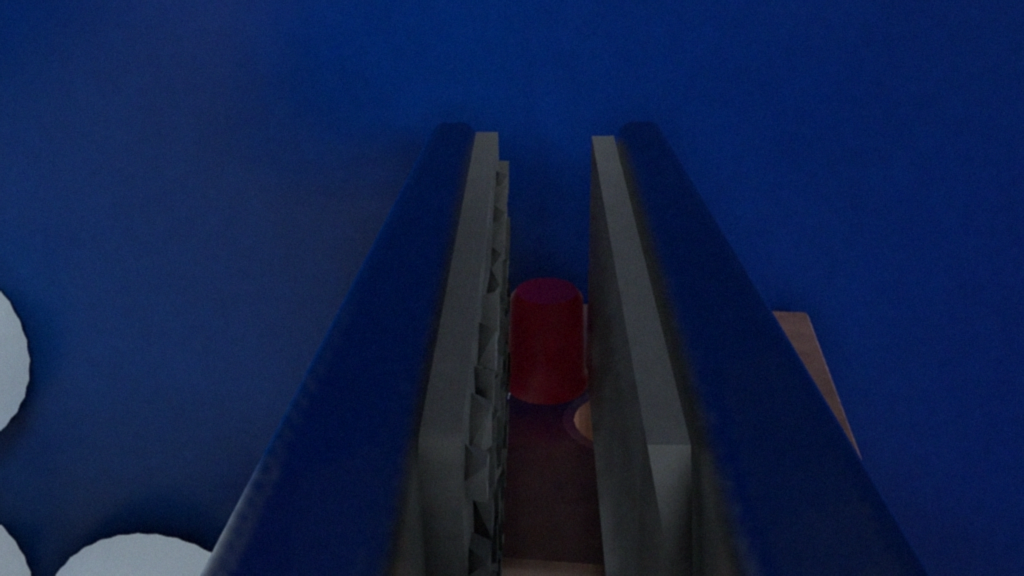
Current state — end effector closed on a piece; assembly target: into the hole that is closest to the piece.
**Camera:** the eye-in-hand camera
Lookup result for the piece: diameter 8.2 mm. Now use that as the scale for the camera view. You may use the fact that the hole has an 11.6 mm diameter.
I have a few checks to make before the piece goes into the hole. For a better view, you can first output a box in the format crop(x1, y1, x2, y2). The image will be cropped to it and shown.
crop(290, 96, 770, 576)
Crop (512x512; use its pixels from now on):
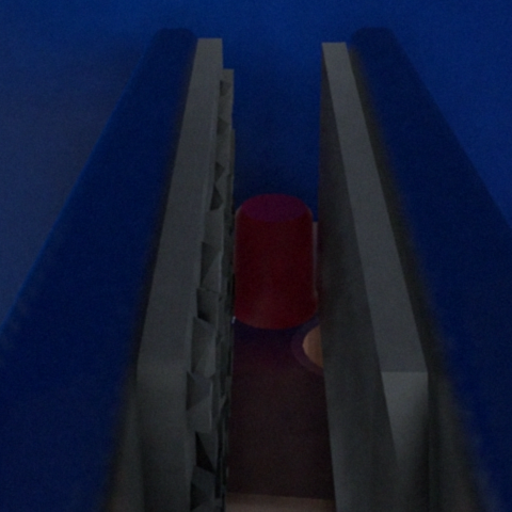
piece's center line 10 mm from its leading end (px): [273, 207]
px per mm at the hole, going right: 10.7
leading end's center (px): [273, 305]
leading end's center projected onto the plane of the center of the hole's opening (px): [273, 346]
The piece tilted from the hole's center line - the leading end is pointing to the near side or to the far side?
far side
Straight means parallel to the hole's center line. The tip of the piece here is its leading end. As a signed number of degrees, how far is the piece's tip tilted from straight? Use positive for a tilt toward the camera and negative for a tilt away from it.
-3.8°
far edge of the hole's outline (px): [363, 316]
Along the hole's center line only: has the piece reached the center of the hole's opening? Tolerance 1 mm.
no
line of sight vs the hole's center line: 60.8 degrees
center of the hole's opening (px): [365, 345]
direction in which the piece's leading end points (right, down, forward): [0.01, 0.90, 0.43]
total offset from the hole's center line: 8.6 mm
